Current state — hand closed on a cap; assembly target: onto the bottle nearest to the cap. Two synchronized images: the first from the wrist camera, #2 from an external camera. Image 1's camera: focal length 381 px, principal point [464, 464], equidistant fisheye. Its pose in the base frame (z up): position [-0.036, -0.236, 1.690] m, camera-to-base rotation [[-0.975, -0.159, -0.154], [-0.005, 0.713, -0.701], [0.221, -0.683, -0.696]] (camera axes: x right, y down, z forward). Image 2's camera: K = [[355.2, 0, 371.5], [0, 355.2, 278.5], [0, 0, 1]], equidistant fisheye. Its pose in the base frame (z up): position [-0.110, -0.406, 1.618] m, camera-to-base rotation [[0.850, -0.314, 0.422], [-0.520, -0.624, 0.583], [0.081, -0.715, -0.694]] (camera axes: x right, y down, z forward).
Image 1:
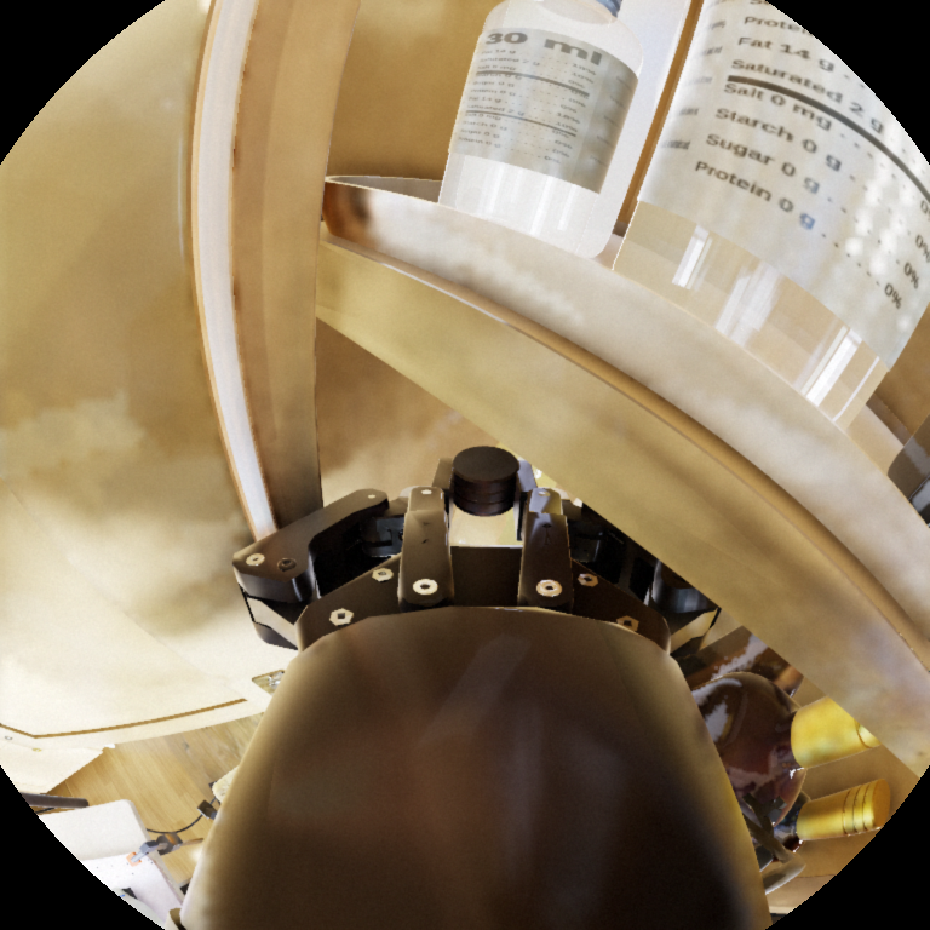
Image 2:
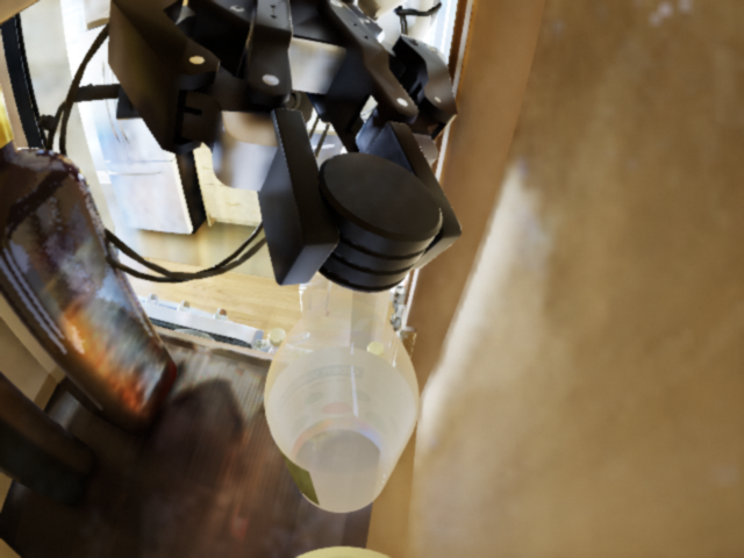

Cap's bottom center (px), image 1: [484, 496]
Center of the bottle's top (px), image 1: [481, 515]
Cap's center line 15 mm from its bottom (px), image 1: [485, 468]
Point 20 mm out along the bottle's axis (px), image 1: [492, 489]
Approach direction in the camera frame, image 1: [-0.22, 0.68, 0.70]
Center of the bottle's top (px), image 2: [345, 287]
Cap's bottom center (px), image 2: [355, 244]
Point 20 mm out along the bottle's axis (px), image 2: [347, 228]
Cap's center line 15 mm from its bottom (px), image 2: [379, 199]
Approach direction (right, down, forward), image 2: [-0.08, 0.72, 0.69]
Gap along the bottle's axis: 14.3 mm
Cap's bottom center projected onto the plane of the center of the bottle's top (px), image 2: [352, 284]
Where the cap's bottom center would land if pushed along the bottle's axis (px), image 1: [476, 514]
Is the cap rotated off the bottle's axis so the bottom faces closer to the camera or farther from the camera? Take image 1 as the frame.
Closer
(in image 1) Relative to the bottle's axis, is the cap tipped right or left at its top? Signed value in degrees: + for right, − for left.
-16
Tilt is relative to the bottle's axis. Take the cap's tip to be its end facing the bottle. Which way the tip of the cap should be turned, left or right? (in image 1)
It should be turned to the left.
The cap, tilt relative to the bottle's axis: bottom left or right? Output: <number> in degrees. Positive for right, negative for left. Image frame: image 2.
-18
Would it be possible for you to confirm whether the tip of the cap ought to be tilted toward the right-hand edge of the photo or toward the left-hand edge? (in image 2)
It ought to be tilted toward the right-hand edge.
